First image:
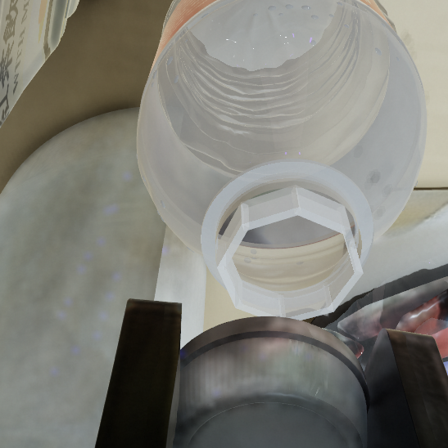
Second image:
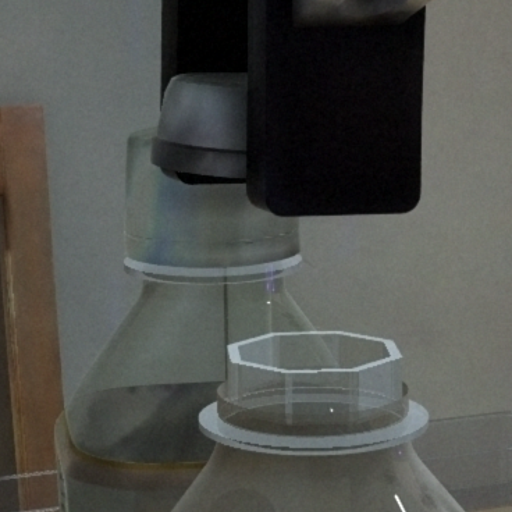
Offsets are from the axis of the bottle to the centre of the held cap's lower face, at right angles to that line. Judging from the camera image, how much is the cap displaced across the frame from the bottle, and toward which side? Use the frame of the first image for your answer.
6 mm toward the left
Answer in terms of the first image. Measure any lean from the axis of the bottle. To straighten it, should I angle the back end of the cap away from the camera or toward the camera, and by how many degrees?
Away from the camera, 4 degrees
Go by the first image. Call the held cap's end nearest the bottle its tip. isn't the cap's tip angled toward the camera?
no
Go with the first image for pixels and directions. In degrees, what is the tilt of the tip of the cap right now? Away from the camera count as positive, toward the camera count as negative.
+4°
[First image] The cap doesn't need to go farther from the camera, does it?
No, it doesn't.
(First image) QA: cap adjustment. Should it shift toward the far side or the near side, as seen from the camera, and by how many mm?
Near side, 4 mm
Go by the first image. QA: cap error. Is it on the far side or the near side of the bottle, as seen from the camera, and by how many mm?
Far side, 4 mm
